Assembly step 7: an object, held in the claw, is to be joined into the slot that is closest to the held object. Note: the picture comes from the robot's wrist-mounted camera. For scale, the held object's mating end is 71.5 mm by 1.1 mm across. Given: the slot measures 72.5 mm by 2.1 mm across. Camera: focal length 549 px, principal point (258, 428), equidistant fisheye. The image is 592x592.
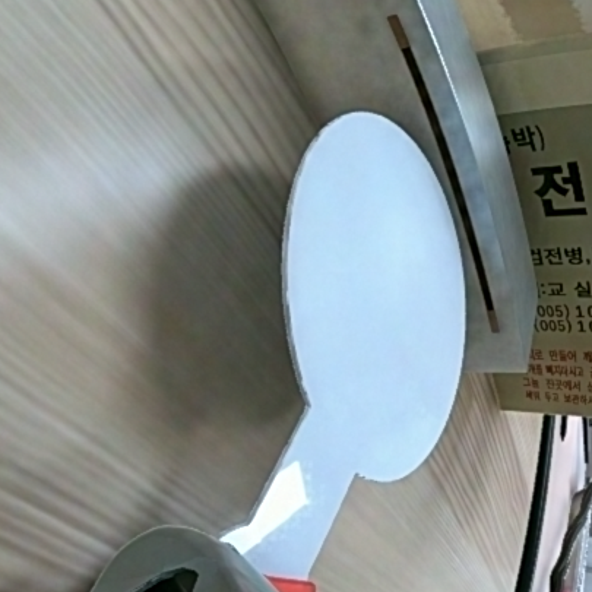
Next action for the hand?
Tilt the object's rear end 6° nearer to the camera, pivoting on its leading end. Move the object 2.7 mm to the right and 1.7 mm nearer to the camera. Then guide it straight in.

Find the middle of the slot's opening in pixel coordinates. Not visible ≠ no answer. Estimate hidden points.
(457, 190)

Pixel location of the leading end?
(443, 196)

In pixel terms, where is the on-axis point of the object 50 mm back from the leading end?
(376, 348)

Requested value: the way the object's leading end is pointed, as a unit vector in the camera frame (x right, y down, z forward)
[0.44, -0.80, 0.41]

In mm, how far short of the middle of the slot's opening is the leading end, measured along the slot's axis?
2.7 mm

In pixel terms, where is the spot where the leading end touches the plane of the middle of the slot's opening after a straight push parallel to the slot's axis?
(445, 192)

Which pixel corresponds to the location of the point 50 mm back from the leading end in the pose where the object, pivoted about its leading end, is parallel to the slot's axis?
(385, 330)

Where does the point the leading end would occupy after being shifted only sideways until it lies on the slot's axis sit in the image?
(455, 195)
